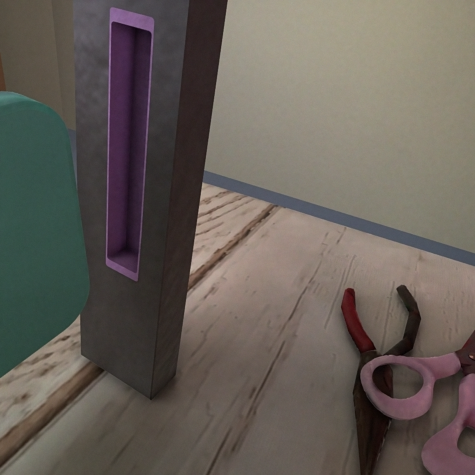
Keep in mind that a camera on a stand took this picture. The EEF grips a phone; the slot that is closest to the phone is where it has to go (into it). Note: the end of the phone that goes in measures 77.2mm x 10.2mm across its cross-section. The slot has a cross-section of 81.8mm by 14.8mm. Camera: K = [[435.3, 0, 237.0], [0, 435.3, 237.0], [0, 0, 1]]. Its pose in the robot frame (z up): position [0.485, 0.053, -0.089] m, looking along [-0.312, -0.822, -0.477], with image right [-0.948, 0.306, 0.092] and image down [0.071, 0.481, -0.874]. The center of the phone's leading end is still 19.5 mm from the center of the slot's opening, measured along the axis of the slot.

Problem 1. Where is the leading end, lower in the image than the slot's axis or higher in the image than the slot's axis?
lower
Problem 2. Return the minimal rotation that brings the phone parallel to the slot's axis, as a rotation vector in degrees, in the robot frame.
[5, -5, 3]
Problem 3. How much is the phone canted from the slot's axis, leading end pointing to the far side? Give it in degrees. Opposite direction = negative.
-5.8
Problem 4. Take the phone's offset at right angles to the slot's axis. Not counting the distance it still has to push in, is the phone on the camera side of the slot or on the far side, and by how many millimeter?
On the far side, 10.3 mm.
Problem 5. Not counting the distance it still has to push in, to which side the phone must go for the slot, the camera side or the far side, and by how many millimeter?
To the camera side, 10.3 mm.
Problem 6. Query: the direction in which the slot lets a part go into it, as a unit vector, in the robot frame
[-0.74, -0.68, 0.00]
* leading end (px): x=70, y=213
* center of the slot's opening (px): x=126, y=163
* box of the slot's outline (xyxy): [107, 20, 152, 274]
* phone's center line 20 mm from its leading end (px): x=11, y=244
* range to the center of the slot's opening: 14.7 cm
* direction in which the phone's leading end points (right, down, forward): [0.54, -0.46, 0.70]
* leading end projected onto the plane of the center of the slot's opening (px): x=116, y=194
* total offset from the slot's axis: 13.0 mm
